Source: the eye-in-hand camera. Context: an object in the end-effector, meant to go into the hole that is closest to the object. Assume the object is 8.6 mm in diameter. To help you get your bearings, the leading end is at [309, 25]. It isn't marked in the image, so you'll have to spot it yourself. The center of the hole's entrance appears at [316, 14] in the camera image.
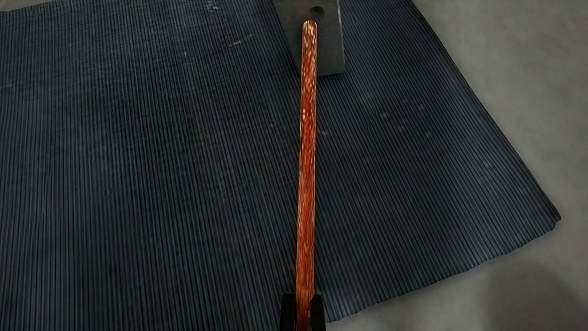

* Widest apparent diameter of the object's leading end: 14 px
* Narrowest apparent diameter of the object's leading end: 11 px
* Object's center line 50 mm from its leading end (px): [308, 101]
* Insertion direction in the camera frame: [0.02, -0.94, 0.34]

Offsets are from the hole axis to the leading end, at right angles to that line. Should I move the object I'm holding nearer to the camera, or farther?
I should move it nearer.

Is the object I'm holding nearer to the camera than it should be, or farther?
It's farther than it should be.

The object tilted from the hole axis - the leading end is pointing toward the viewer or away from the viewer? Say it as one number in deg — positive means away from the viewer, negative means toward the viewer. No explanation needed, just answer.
-8

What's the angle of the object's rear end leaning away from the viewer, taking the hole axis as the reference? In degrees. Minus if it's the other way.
8
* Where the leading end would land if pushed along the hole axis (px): [309, 17]
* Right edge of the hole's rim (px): [325, 13]

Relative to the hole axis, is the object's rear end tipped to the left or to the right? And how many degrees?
Left, 2 degrees

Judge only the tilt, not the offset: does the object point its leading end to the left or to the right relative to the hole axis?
Right
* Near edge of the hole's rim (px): [316, 6]

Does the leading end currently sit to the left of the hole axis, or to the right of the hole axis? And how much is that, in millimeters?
Left, 4 mm
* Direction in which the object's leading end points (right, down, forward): [0.03, -0.98, 0.21]
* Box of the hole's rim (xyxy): [307, 6, 324, 21]
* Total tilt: 8 degrees
